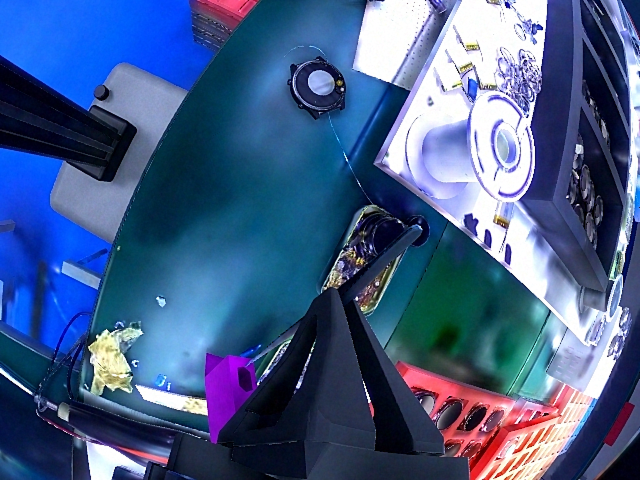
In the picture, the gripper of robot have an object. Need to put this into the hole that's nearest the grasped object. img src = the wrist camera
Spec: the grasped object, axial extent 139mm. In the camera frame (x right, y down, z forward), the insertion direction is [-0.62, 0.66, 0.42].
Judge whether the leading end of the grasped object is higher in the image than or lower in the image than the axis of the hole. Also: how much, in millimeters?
0 mm
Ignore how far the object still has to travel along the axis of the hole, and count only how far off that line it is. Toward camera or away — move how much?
2 mm toward the camera.
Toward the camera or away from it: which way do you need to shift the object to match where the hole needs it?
Toward
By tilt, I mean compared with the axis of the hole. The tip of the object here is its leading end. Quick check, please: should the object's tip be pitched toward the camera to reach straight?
Yes
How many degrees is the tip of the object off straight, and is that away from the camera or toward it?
2.1°, away from the camera
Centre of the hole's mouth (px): (244, 379)
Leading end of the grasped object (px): (250, 374)
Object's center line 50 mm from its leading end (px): (292, 340)
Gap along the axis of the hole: 6 mm
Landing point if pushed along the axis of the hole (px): (246, 377)
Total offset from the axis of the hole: 2 mm
